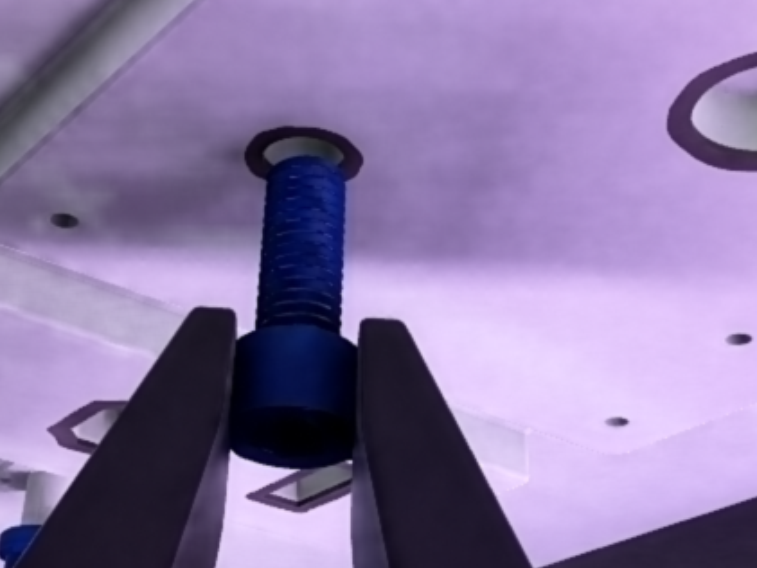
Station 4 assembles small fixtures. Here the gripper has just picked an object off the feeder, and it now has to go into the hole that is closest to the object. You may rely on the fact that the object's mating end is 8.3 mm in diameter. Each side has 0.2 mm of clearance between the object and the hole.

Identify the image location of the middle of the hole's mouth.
(303, 159)

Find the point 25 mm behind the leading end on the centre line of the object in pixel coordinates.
(293, 406)

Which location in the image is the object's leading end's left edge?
(266, 176)

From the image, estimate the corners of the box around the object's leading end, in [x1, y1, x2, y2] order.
[266, 155, 346, 201]

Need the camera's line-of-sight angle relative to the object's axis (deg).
55°

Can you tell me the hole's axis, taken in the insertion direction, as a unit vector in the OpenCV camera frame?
[0.04, -0.76, 0.65]

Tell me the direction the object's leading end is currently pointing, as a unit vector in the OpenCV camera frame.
[0.06, -0.71, 0.70]

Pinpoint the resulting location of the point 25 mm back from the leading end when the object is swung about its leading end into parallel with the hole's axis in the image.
(296, 414)

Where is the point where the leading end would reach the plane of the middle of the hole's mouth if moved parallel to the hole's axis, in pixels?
(308, 143)

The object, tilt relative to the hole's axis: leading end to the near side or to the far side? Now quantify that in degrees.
Far side, 4°

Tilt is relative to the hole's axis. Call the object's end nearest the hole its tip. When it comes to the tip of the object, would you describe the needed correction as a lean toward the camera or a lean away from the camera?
Toward

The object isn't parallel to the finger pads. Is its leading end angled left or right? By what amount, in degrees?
0°

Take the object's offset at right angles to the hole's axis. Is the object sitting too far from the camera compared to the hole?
No

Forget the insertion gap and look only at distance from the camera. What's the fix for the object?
Move it away from the camera.

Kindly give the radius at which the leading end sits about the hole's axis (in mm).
3.2 mm
